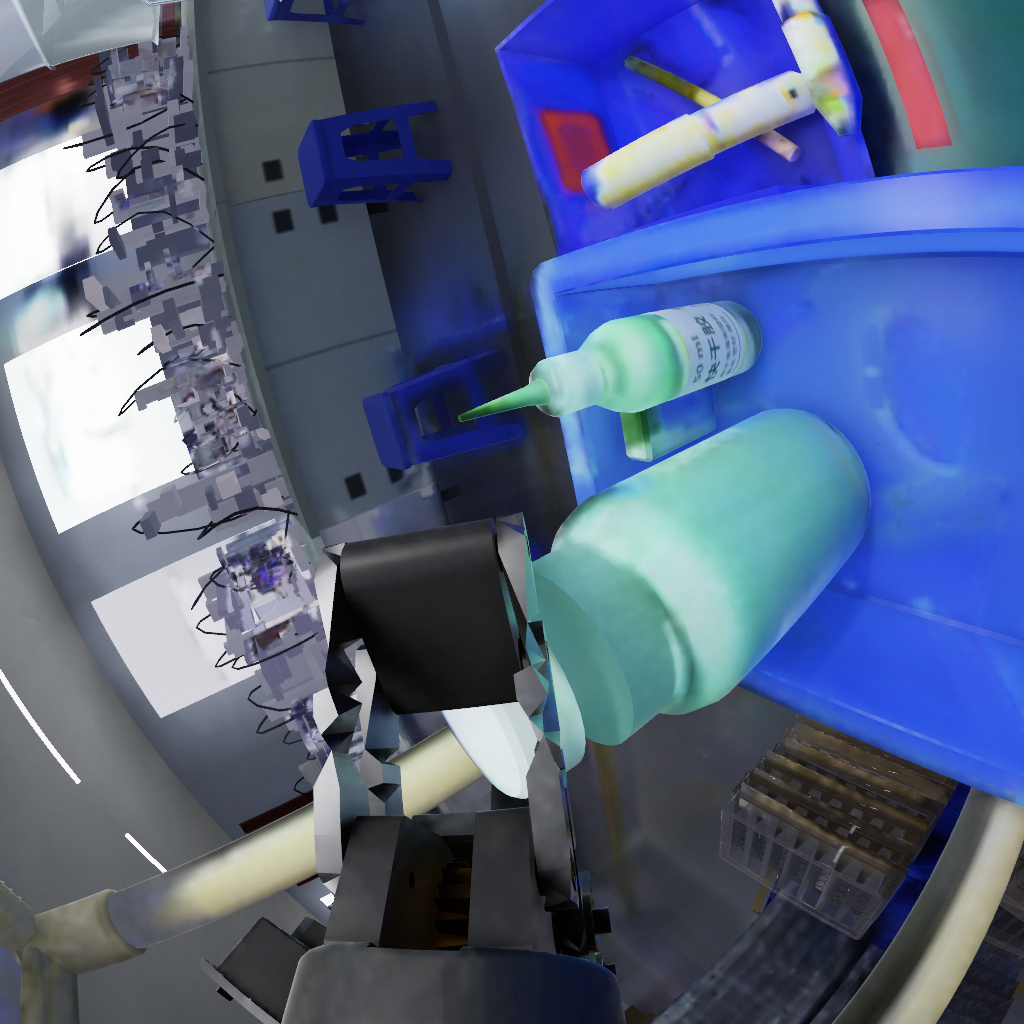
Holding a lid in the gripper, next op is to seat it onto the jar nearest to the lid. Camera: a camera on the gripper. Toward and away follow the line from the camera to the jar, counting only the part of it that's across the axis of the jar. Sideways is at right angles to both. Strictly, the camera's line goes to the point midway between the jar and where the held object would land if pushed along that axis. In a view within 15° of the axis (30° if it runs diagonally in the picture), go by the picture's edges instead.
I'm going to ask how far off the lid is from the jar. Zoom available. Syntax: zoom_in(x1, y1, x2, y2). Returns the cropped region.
zoom_in(360, 490, 720, 850)
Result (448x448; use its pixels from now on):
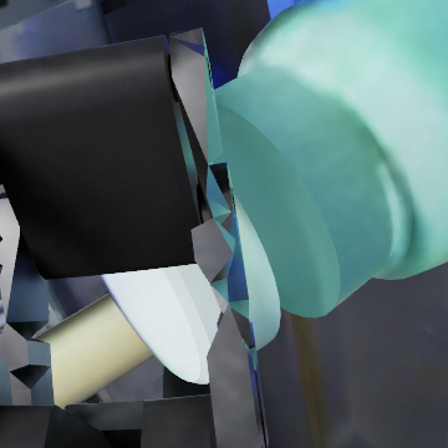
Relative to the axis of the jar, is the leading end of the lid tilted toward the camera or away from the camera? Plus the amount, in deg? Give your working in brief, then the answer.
Leading end at x=191, y=231
10 mm back along its center line: x=157, y=250
If it were straight, that would be at x=157, y=252
The difference has a component of 0.2 px toward the camera
At about 1.05 px/mm, that's 0.2 / 1.05 = 0.2 mm
Its back end leans asin(0.2 / 10) = 1° that way, so its leading end points away from the camera
Final answer: Away, 1°
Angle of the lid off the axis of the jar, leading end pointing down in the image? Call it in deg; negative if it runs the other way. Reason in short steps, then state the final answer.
Leading end at x=191, y=231
10 mm back along its center line: x=157, y=250
If it were straight, that would be at x=157, y=252
The difference has a component of 1.3 px up in the image
At about 4.12 px/mm, that's 1.3 / 4.12 = 0.3 mm
Its back end leans asin(0.3 / 10) = 2° that way, so its leading end points down in the image
Final answer: 2
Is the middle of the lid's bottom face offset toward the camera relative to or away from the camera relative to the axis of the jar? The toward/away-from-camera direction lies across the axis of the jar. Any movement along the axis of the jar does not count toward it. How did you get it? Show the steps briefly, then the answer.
Leading end at x=191, y=231, jar at x=248, y=214
Gap along the axis ≈ 11.2 mm
Pushed straight on, it lands at x=227, y=209
Its miss has a component of 15.1 px away from the camera
Scale that way ≈ 1.58 px/mm
Offset = 15.1 / 1.58 = 9.6 mm
Final answer: Away
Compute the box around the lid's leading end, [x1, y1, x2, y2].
[121, 108, 280, 344]
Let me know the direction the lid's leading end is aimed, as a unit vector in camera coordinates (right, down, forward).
[0.82, -0.34, 0.46]
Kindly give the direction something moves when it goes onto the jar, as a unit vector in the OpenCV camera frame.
[0.81, -0.38, 0.46]
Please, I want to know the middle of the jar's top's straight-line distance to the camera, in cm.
15.1 cm
